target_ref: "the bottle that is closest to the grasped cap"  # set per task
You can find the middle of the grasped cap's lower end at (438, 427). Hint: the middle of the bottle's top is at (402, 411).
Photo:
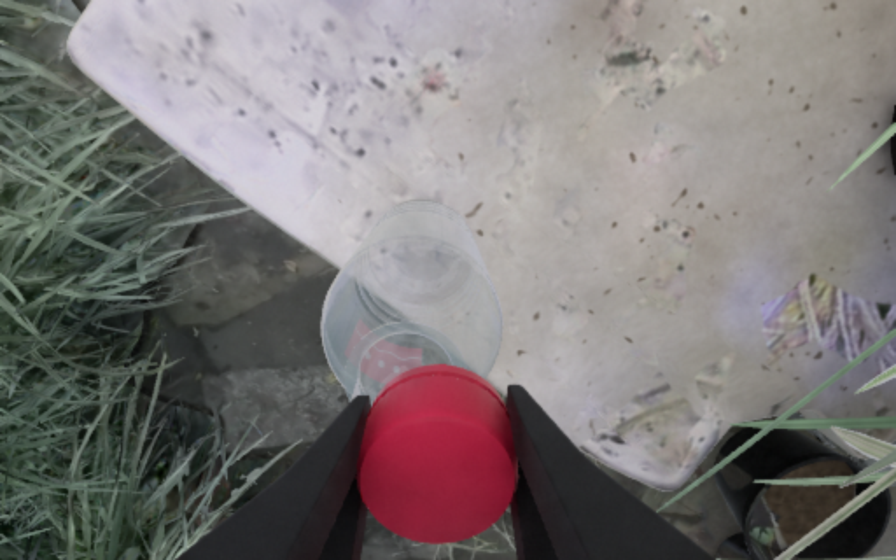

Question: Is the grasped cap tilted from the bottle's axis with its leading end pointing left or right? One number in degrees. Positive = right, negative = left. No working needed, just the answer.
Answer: 1

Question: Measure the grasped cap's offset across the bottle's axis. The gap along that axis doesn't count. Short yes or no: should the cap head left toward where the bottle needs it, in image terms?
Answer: Yes

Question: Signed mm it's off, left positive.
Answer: -8.6 mm

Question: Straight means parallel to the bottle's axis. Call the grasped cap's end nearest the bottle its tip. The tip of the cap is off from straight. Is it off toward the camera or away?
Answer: toward

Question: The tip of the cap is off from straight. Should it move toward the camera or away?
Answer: away

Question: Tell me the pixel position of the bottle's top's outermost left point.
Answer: (348, 409)

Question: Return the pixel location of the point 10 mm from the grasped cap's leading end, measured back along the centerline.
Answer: (438, 456)

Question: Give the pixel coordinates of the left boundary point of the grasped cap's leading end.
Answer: (367, 423)

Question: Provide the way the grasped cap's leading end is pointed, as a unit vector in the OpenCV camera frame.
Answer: [0.00, -0.31, 0.95]

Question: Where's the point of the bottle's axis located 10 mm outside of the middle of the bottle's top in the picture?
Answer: (399, 435)

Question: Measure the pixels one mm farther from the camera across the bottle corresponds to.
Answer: 3.8

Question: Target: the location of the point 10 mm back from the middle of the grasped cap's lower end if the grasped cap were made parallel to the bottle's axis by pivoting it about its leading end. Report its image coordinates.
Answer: (439, 454)

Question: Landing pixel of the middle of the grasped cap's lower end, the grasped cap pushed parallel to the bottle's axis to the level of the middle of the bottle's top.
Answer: (438, 411)
